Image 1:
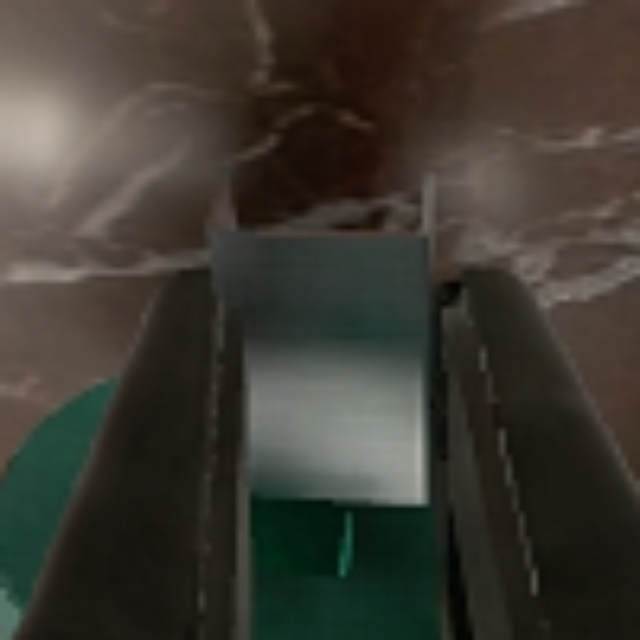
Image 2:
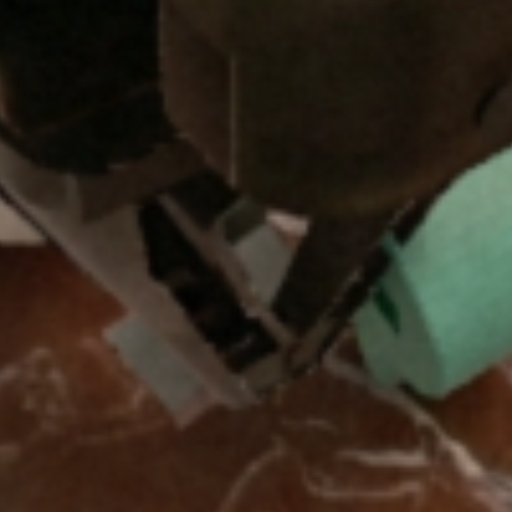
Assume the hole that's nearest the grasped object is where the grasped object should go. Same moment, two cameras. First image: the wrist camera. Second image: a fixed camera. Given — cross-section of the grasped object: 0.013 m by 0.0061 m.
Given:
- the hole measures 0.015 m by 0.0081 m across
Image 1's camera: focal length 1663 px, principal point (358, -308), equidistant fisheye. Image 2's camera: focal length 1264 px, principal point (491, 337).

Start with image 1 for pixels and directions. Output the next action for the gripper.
Tilt the grasped object's rear end 9° to the right, pivoting on its leading end. Twist it 2° anticlockwise, as seen from its rear end. Shift the grasped object 6.0 mm to the left and 0.8 mm nearer to the camera. Then slide it straight in.

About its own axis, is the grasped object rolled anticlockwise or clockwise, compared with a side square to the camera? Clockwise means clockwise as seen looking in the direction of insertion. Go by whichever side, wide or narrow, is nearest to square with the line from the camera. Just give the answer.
clockwise

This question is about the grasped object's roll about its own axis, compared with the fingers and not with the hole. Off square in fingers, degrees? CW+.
+8°

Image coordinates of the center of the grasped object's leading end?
(338, 467)

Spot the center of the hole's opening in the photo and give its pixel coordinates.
(242, 522)

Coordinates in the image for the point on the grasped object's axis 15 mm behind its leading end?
(328, 305)

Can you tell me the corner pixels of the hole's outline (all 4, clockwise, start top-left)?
(142, 467), (352, 493), (347, 578), (125, 550)

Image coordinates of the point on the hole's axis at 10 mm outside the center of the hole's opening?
(252, 425)

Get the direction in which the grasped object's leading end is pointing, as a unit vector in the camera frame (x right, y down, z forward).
[0.04, 0.94, 0.35]

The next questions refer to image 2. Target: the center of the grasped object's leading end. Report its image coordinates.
(297, 267)

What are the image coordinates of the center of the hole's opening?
(365, 277)

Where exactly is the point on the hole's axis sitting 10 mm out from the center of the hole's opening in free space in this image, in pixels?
(294, 317)

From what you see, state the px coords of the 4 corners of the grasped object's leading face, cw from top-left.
(262, 219), (330, 293), (331, 314), (265, 242)

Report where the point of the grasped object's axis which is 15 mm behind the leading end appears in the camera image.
(198, 340)

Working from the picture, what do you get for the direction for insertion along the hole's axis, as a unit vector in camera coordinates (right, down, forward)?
[0.82, -0.49, 0.28]

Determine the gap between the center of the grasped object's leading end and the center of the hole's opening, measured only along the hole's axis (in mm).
6.2 mm

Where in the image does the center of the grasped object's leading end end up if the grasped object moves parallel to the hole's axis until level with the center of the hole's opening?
(340, 243)

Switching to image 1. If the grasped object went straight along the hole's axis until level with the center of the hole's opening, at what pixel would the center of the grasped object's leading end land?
(329, 525)

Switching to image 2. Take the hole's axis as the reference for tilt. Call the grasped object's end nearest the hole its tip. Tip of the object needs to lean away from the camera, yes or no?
No

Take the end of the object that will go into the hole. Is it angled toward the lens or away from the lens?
Away from the lens
